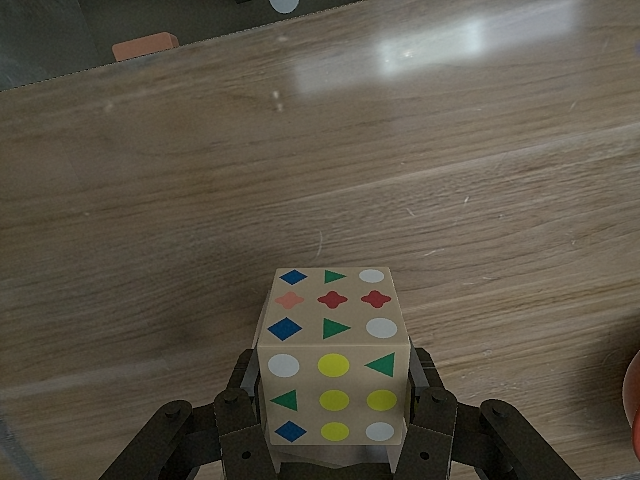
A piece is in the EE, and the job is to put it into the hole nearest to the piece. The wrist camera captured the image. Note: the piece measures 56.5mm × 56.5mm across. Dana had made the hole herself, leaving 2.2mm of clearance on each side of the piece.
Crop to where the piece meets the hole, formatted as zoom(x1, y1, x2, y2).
zoom(160, 180, 460, 480)
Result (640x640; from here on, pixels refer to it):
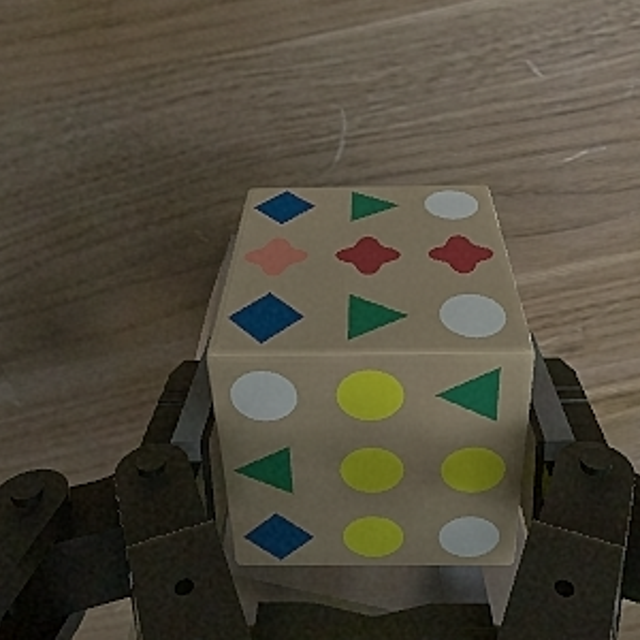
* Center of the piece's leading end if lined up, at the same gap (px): [375, 442]
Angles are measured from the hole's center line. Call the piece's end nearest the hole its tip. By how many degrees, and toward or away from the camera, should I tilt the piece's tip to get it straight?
13 degrees, toward the camera.
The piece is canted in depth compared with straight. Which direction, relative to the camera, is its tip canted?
Away from the camera
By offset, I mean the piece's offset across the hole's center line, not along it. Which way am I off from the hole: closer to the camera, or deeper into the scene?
Closer to the camera.
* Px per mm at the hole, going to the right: 4.2
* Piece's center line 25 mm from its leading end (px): [370, 373]
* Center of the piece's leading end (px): [372, 453]
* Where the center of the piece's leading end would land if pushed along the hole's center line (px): [351, 500]
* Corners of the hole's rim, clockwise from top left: [247, 376], [451, 429], [495, 633], [219, 571]
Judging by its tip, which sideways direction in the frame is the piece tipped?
Right
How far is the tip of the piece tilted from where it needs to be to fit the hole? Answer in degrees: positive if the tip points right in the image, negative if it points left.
+17°
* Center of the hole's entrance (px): [355, 488]
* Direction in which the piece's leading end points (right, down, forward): [0.03, 0.90, 0.44]
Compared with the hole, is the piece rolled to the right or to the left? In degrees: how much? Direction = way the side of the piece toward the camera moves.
Left, 2°
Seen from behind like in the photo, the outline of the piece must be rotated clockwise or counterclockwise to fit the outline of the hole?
counterclockwise
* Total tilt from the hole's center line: 21°
